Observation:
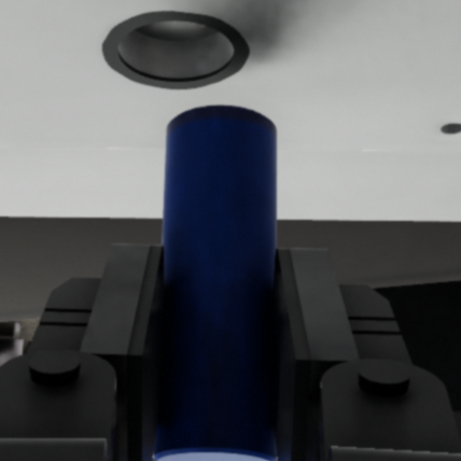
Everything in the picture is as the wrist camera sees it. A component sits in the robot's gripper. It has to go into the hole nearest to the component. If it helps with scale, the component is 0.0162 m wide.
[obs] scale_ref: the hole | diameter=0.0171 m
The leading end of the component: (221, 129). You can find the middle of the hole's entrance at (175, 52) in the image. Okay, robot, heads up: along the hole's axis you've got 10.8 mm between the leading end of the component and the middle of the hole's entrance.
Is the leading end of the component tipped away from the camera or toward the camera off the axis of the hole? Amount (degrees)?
toward, 1°
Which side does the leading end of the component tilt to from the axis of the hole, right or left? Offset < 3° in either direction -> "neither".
neither
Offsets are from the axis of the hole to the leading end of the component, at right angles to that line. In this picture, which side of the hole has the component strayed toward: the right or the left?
It has strayed toward the right.
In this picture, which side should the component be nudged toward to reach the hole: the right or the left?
It should be nudged toward the left.
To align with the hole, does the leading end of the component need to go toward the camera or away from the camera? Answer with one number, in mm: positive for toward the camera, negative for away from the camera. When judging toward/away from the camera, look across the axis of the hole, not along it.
3
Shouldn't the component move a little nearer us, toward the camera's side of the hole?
Yes
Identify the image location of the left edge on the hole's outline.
(117, 52)
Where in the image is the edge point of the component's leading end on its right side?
(276, 130)
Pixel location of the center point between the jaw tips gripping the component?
(217, 334)
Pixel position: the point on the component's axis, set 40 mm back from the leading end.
(216, 396)
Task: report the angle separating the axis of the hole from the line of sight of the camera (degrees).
59°
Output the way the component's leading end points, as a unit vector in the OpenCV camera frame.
[0.04, -0.93, 0.36]
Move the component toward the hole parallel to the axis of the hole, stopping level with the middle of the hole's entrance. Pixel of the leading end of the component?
(221, 64)
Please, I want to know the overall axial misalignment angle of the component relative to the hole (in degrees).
1°
